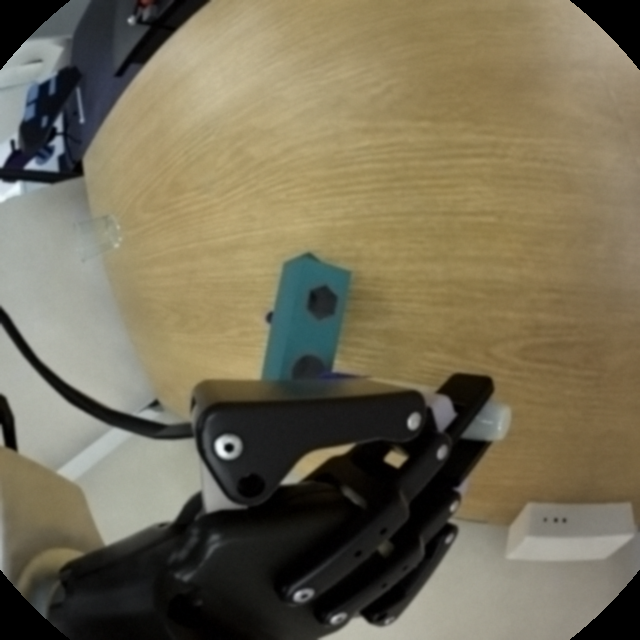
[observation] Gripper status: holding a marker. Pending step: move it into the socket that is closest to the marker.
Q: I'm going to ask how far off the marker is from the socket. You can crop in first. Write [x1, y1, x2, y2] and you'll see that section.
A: [280, 310, 380, 410]
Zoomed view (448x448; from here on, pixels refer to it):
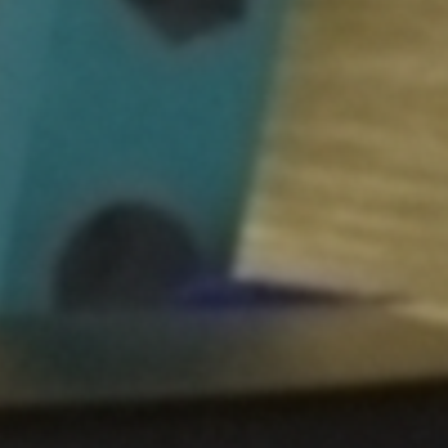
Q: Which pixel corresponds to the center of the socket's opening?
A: (128, 279)
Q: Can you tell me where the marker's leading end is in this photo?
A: (200, 325)
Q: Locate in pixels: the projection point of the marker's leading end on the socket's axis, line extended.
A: (132, 282)
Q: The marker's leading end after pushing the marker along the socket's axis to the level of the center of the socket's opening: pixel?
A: (195, 322)
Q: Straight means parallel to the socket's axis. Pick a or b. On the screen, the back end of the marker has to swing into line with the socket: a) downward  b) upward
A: a
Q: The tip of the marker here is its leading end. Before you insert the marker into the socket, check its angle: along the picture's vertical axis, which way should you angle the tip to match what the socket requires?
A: Up
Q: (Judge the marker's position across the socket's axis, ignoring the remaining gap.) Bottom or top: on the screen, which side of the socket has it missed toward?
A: bottom
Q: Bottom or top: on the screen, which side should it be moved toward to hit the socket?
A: top
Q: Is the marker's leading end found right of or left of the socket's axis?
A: Right
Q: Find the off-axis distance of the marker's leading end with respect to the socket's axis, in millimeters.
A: 14.6
